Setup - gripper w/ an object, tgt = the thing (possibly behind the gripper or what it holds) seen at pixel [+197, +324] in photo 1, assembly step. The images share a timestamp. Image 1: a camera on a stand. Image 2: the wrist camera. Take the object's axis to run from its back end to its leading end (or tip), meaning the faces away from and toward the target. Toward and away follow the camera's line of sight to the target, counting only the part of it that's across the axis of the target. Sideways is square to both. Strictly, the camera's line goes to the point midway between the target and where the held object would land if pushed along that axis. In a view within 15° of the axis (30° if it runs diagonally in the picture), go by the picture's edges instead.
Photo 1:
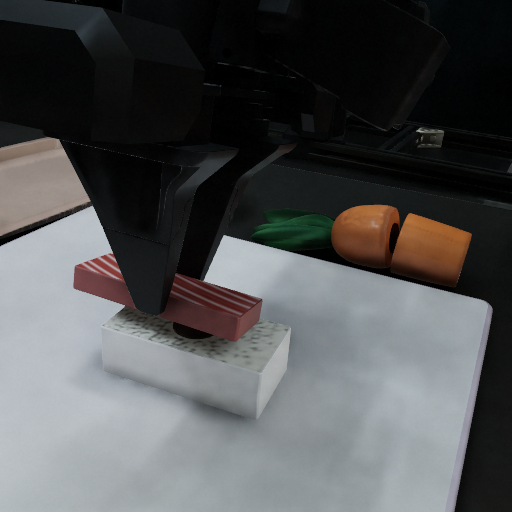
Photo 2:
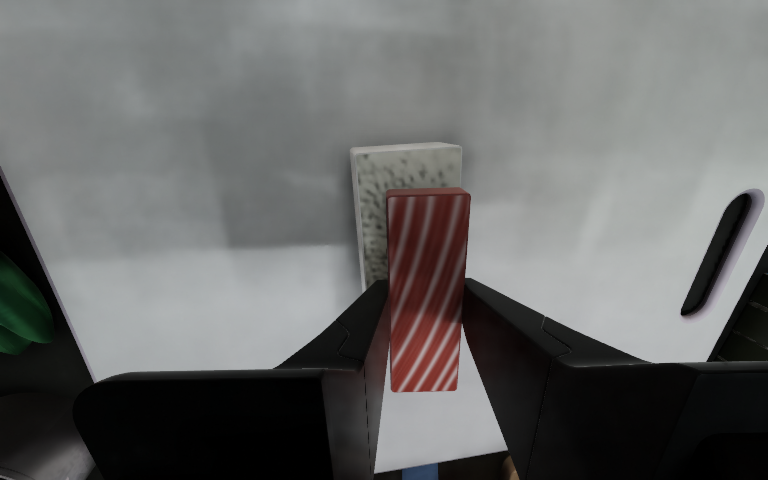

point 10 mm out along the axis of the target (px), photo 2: [419, 260]
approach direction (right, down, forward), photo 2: [-0.17, -0.36, 0.92]
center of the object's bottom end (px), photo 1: [165, 306]
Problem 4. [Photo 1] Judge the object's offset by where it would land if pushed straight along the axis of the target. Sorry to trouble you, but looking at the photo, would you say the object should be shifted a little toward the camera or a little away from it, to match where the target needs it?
toward
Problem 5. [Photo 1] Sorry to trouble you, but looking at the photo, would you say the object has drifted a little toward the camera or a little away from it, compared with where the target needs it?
away
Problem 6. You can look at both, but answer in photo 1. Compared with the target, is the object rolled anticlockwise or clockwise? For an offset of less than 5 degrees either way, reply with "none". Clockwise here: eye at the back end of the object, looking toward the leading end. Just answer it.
none
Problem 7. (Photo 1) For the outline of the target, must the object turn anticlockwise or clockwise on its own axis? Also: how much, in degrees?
1.5 degrees anticlockwise
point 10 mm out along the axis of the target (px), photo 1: [198, 303]
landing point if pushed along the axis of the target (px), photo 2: [417, 282]
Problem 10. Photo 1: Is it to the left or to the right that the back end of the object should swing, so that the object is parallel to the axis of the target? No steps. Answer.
left
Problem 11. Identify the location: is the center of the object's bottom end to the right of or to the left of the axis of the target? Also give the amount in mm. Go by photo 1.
13 mm left
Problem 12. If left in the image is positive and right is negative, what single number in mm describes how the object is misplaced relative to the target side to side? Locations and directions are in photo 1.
+13 mm
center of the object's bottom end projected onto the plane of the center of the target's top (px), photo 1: [165, 318]
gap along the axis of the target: 6 mm
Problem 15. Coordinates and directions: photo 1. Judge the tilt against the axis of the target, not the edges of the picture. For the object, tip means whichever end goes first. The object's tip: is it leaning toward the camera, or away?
toward
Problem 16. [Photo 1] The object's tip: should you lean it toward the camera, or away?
away
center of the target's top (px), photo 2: [412, 249]
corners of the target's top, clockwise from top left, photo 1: [98, 324], [146, 286], [292, 324], [261, 372]
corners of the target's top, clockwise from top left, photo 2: [353, 152], [464, 145], [456, 321], [369, 334]
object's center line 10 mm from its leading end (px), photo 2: [425, 304]
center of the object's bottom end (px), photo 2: [422, 289]
